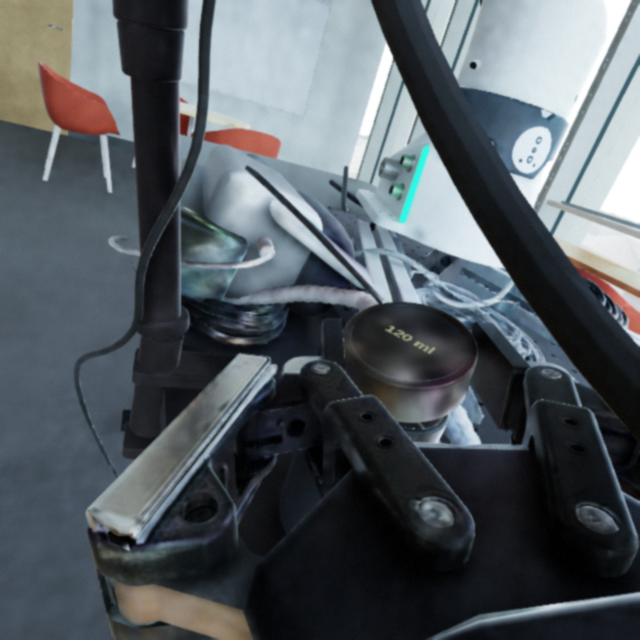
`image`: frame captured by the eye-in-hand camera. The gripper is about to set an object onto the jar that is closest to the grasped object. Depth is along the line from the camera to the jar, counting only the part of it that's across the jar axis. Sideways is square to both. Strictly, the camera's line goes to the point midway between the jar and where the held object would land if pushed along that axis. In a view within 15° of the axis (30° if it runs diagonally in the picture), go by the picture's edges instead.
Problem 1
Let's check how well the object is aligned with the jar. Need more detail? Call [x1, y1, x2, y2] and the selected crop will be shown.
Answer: [290, 260, 520, 490]
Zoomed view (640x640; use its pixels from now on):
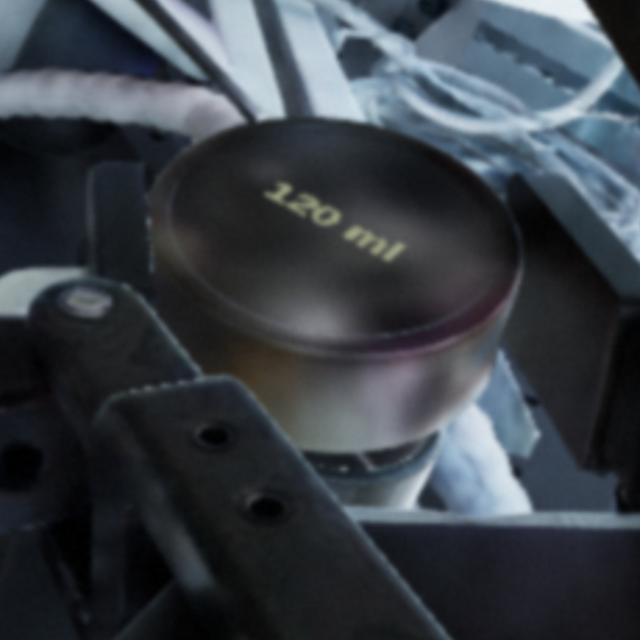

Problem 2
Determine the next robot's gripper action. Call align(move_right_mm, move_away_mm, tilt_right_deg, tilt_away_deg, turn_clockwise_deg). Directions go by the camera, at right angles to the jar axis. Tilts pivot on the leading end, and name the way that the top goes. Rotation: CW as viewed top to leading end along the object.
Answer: align(-0.5, 0.7, 9, 15, 0)

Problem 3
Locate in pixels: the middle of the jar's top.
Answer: (290, 364)

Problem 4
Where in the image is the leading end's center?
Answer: (315, 315)

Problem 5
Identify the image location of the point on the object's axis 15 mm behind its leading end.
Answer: (331, 228)

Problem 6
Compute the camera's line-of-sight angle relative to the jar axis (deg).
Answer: 61 degrees

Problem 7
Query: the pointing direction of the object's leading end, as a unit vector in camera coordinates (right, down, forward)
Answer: [-0.03, 0.81, 0.58]

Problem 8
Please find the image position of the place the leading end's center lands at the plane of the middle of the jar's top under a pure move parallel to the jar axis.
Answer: (293, 368)
